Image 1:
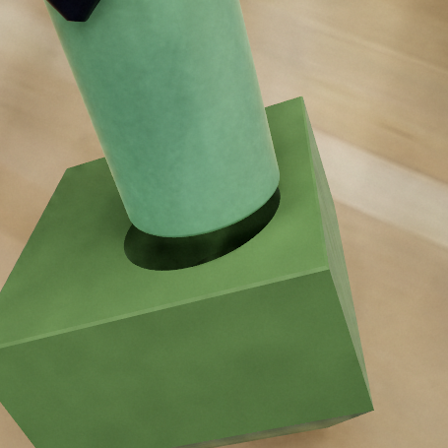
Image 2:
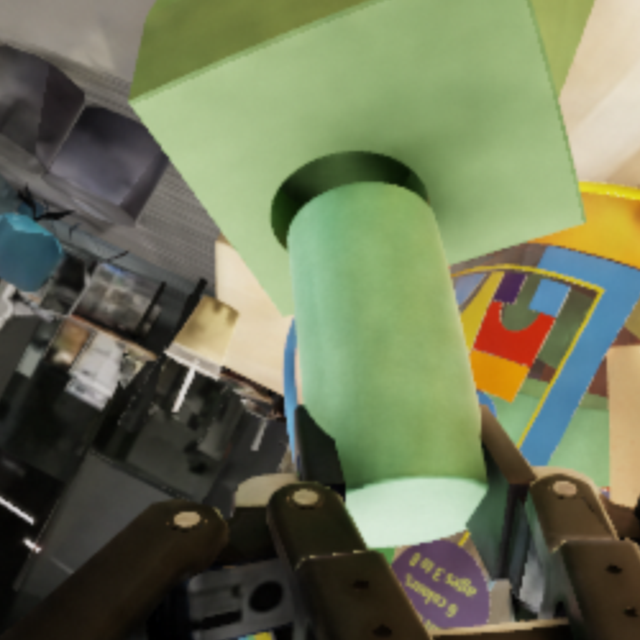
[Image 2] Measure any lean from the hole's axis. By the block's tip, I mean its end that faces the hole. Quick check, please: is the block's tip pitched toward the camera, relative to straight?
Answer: Yes

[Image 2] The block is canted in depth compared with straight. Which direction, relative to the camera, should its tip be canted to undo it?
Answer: Away from the camera

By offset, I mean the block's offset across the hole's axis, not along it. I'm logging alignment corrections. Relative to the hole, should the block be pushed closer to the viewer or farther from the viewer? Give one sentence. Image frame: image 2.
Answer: It should be pushed closer to the viewer.

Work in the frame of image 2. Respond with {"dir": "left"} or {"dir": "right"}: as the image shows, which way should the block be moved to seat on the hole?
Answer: {"dir": "left"}

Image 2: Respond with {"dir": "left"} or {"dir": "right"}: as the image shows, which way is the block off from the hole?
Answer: {"dir": "right"}
